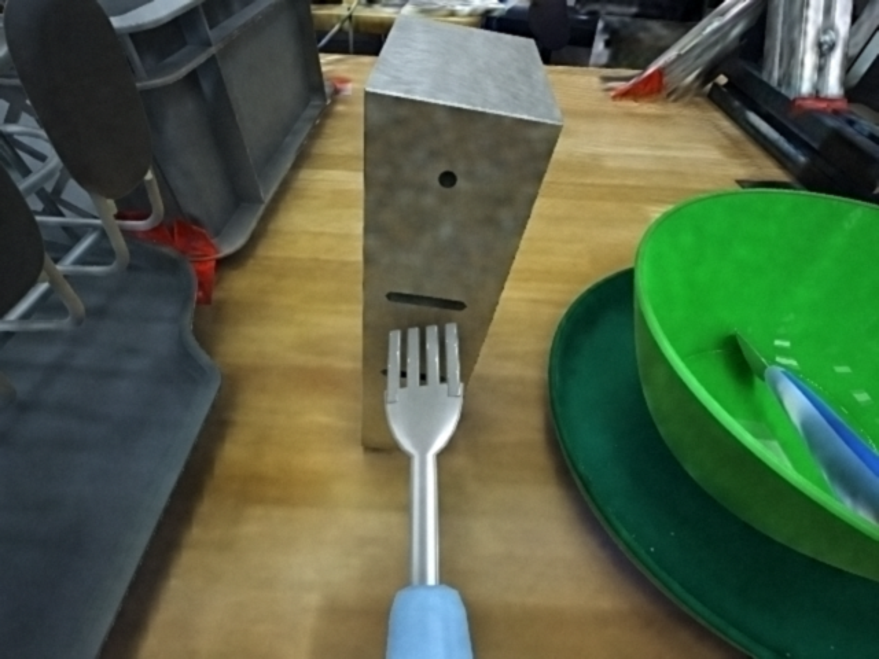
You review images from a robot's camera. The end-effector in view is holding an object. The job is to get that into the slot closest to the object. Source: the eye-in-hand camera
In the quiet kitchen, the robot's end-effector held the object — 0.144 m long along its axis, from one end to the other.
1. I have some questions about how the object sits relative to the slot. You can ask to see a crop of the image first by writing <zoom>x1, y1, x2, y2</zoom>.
<zoom>230, 259, 630, 659</zoom>
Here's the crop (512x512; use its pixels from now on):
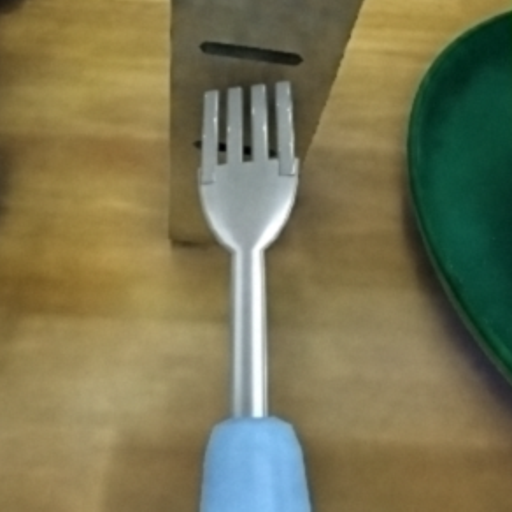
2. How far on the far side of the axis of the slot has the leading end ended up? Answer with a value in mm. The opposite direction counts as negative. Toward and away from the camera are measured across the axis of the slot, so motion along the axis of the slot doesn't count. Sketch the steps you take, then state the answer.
Leading end at (247, 86), slot at (251, 53)
Gap along the axis ≈ 3.9 mm
Pushed straight in, it lands at (248, 72)
Its miss has a component of 18.8 px away from the camera
Scale that way ≈ 3.48 px/mm
Offset = 18.8 / 3.48 = 5.4 mm
=> 5.4
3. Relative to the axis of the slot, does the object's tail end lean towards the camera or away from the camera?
Away
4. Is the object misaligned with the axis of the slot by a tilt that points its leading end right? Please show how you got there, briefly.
Leading end at (247, 86)
50 mm back along its center line: (249, 372)
If it were straight, that would be at (219, 362)
The difference has a component of 31.8 px right
At about 6.99 px/mm, that's 31.8 / 6.99 = 4.5 mm
Its tail end leans asin(4.5 / 50) = 5° that way, so its leading end points left
=> No
